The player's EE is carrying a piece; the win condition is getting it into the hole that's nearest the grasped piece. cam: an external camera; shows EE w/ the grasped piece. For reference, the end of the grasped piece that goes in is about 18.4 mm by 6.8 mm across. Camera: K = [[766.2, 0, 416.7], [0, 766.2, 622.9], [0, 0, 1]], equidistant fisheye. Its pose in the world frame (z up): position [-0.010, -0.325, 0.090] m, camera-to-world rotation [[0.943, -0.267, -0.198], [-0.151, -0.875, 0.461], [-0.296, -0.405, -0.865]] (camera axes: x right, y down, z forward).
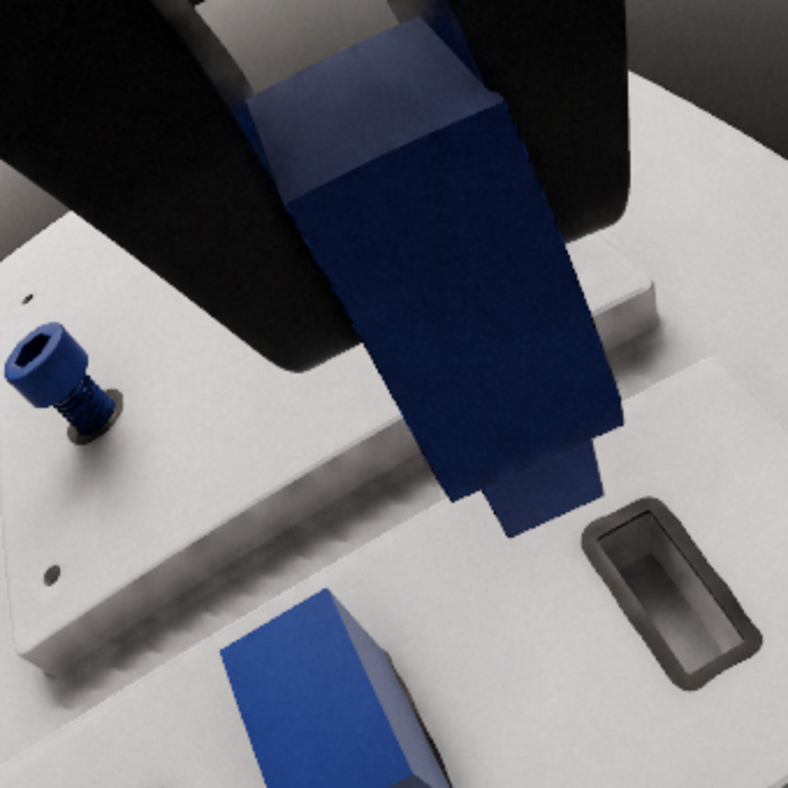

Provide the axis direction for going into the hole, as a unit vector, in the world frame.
[0.00, 0.00, -1.00]
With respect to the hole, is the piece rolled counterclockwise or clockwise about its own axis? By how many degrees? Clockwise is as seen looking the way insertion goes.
clockwise, 8 deg
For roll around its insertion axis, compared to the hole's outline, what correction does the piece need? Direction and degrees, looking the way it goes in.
Counterclockwise 8°
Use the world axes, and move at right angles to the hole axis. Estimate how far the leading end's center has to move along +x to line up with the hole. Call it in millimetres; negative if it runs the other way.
11.5
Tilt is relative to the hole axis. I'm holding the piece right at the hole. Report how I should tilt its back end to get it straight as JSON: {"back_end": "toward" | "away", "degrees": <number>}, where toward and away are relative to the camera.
{"back_end": "away", "degrees": 8}
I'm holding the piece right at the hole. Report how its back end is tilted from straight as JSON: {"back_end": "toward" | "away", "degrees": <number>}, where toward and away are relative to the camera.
{"back_end": "toward", "degrees": 8}
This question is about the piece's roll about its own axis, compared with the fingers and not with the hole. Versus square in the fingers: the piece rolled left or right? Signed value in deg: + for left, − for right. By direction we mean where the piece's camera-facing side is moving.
-1
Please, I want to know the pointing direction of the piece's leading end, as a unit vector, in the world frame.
[0.04, 0.13, -0.99]
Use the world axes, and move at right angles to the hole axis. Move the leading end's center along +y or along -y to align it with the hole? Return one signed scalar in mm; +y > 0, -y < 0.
0.8
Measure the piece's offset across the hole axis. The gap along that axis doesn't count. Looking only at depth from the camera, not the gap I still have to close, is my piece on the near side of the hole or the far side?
It's on the near side.
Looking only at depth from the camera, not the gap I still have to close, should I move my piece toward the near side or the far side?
Toward the far side.
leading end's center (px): (503, 408)
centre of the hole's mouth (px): (668, 587)
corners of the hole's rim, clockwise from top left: (594, 538), (649, 507), (746, 640), (687, 676)
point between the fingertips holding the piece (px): (461, 269)
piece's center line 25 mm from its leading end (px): (371, 121)
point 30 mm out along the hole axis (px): (662, 408)
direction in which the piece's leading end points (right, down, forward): [0.31, 0.27, 0.91]
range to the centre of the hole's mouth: 8.4 cm
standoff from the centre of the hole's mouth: 35.9 mm
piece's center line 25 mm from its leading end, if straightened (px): (383, 81)
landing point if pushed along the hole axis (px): (569, 622)
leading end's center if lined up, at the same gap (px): (658, 355)
